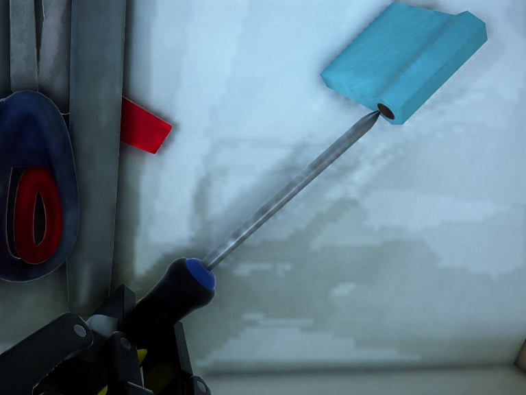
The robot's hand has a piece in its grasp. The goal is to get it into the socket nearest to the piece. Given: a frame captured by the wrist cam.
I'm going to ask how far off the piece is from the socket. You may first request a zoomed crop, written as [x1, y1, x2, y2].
[330, 70, 430, 170]
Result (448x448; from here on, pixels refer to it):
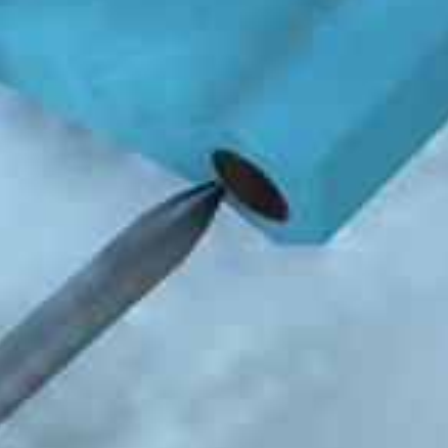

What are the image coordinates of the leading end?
[220, 185]

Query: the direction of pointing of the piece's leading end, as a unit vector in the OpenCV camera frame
[0.73, -0.68, -0.06]

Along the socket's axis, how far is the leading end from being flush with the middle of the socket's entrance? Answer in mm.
0.3 mm

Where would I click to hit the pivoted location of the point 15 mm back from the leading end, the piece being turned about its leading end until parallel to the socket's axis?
[110, 295]

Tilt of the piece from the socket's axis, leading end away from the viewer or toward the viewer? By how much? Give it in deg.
Toward, 3.6 deg

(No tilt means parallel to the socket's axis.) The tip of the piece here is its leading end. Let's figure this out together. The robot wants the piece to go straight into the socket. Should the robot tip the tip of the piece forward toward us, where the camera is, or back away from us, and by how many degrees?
Back away from us, 3.6 degrees.

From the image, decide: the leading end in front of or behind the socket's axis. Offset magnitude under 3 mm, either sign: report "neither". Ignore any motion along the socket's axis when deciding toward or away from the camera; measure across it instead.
Behind

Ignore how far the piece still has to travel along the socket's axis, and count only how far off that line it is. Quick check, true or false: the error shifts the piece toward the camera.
False

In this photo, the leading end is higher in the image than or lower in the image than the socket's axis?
Higher

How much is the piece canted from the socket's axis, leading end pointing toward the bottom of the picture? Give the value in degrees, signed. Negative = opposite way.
2.3
